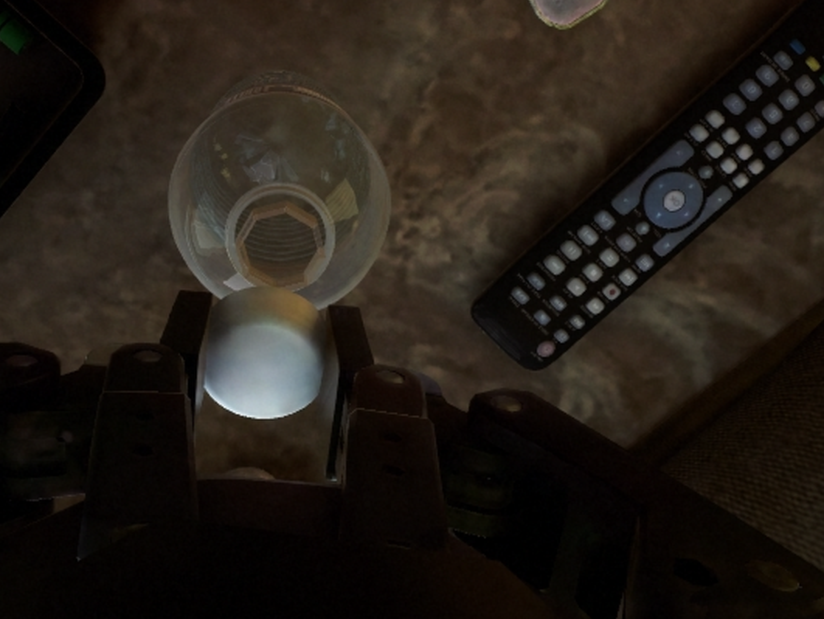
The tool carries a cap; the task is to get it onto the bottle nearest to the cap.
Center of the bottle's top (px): [280, 251]
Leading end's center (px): [265, 340]
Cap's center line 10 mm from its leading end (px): [263, 368]
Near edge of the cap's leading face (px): [265, 285]
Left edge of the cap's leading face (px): [200, 338]
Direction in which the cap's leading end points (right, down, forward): [-0.03, -0.54, 0.84]
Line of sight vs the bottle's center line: 14.5°
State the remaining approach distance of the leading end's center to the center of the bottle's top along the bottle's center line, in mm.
Unclear when looking along the axis: roughly 17 to 40 mm. A look from the side would help.
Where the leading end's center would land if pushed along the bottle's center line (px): [266, 296]
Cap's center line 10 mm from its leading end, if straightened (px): [264, 357]
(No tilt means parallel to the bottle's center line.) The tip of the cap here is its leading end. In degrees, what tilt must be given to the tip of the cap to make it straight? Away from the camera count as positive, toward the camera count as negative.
+14.4°
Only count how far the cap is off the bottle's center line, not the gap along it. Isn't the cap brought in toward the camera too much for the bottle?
No
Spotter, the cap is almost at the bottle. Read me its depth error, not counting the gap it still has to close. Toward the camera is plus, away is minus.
-11.2 mm
